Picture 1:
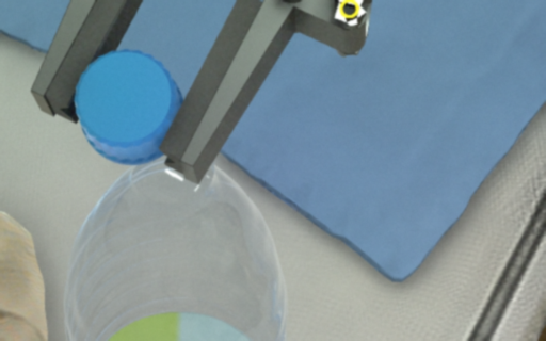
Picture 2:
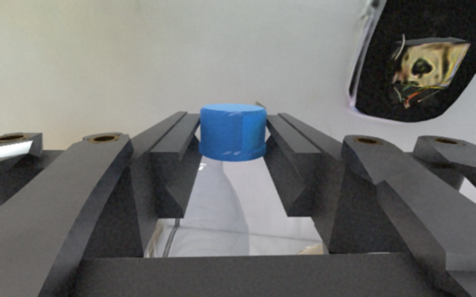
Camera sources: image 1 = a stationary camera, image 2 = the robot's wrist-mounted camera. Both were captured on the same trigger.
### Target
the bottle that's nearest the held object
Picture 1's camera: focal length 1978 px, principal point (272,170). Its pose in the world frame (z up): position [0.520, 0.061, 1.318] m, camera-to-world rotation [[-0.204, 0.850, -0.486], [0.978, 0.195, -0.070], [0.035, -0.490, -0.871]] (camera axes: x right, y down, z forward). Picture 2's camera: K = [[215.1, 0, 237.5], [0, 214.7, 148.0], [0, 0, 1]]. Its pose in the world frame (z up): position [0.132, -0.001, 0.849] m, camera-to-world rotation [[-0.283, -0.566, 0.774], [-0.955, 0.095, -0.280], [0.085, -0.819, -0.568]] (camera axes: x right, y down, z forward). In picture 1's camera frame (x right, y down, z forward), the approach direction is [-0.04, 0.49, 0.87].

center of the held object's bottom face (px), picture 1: (133,114)
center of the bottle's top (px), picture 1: (172,166)
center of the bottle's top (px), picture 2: (199,153)
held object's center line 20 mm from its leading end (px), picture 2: (233,108)
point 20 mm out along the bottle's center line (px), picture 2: (198,120)
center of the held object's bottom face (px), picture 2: (232,149)
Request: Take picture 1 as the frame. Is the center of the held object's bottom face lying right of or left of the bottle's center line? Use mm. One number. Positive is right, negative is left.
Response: -11.8
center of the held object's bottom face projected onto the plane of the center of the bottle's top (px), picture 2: (231,163)
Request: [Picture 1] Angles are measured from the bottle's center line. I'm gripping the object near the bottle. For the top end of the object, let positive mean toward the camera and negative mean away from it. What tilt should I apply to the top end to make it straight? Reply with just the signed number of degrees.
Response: -16
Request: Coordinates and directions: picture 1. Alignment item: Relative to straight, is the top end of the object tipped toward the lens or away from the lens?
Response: The top end is tipped 16° toward the lens.
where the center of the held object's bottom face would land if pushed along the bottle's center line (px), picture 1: (133,128)
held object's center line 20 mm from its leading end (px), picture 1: (125,97)
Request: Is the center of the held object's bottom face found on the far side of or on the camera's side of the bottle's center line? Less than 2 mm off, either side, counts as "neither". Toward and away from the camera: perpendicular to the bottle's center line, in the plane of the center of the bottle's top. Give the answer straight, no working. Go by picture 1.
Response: far side
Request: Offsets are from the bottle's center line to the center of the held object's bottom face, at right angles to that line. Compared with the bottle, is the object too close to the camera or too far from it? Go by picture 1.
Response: Too far
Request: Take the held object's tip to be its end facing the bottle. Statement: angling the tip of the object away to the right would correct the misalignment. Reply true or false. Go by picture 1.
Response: false
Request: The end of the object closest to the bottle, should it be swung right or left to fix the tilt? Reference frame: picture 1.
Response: It should be swung left.
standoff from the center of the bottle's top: 8.5 mm
